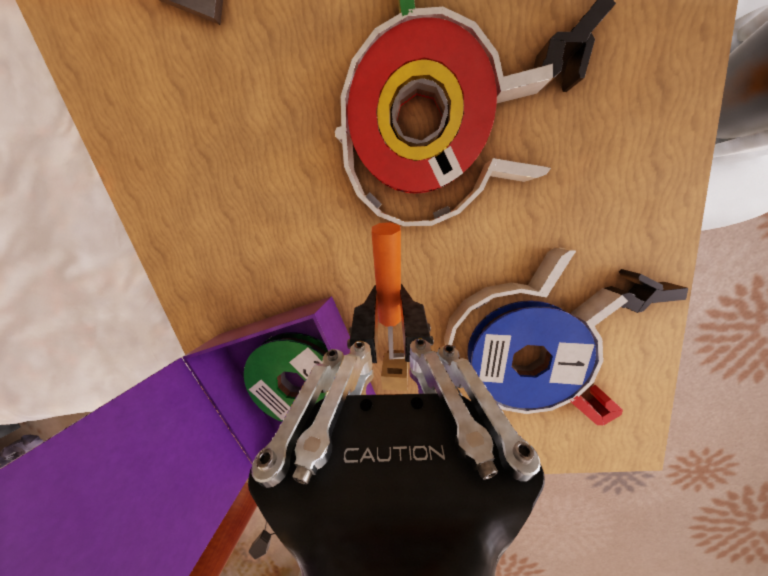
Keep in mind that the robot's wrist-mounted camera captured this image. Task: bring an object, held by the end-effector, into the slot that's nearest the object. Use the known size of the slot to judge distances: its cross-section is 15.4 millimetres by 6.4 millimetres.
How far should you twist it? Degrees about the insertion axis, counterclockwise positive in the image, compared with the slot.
-7.5
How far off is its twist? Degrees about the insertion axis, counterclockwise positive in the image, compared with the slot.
+7.5
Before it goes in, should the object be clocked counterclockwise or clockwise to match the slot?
clockwise
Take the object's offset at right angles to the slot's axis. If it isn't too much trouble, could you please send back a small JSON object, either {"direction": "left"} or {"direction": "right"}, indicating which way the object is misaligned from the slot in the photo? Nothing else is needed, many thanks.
{"direction": "right"}
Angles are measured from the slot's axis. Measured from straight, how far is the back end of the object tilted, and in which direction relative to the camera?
2.3°, toward the camera
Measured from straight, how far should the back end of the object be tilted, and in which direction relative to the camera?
2.3°, away from the camera
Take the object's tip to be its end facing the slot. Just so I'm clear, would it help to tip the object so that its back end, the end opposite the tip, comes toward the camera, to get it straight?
No
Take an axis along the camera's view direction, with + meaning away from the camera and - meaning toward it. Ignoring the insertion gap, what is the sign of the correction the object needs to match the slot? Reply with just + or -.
+
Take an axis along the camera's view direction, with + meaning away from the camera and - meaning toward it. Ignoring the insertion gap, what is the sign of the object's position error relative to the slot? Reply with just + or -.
-
